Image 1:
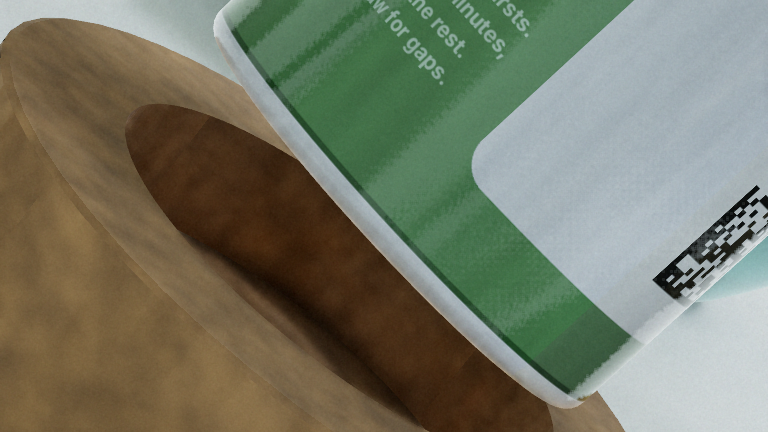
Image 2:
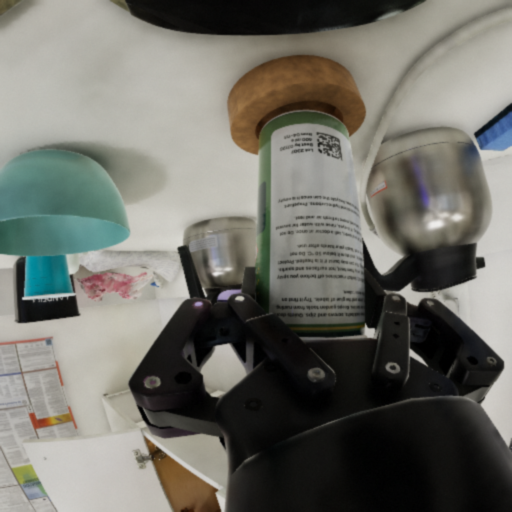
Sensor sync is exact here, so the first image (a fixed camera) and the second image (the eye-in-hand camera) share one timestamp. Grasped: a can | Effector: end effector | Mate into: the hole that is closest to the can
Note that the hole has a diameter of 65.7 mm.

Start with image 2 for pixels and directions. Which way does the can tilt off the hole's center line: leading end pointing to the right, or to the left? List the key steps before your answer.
Leading end at (304, 138)
50 mm back along its center line: (307, 200)
If it were straight, that would be at (318, 203)
The difference has a component of 9.9 px to the left
At about 1.51 px/mm, that's 9.9 / 1.51 = 6.6 mm
Its back end leans asin(6.6 / 50) = 8° that way, so its leading end points to the right
Answer: right
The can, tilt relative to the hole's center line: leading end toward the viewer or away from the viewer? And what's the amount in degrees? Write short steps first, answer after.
If it were straight, the can would be seen about 62° from end-on
It's seen about 52° from end-on
Its back end leans 62 - 52 = 10° toward the viewer, so its leading end points away from the viewer
Answer: away, 10 degrees
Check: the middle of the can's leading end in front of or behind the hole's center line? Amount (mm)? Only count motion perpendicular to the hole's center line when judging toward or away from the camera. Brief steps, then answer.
Image 2: leading end at (304, 138), hole at (299, 127)
Image 1: leading end at (386, 220), hole at (343, 277)
Let g be the gap along the axis, d the offset away from image 2's camera, and s the offset to the right in image 2
s ≈ 1.1 mm
In image 2 it looks 8.3 mm out along the axis: 0.86 g + 0.51 d = 8.3
In image 1 it looks -0.3 mm across the axis (right is positive): -0.99 d + 0.13 s = -0.3
Solving: g = 9.4 mm, d = 0.4 mm
Answer: behind, 0.4 mm
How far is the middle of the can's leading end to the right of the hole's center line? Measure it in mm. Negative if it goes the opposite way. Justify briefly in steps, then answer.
Leading end at (304, 138), hole at (299, 127)
Gap along the axis ≈ 9.4 mm
Pushed straight in, it lands at (301, 127)
Its miss has a component of 1.4 px to the right
Scale that way ≈ 1.35 px/mm
Offset = 1.4 / 1.35 = 1.0 mm
Answer: 1.0
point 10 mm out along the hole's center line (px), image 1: (392, 215)
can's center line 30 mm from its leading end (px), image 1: (568, 52)
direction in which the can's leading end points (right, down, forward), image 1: [-0.73, 0.67, 0.10]
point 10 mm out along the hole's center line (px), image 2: (302, 139)
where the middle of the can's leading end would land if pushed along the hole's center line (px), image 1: (340, 277)
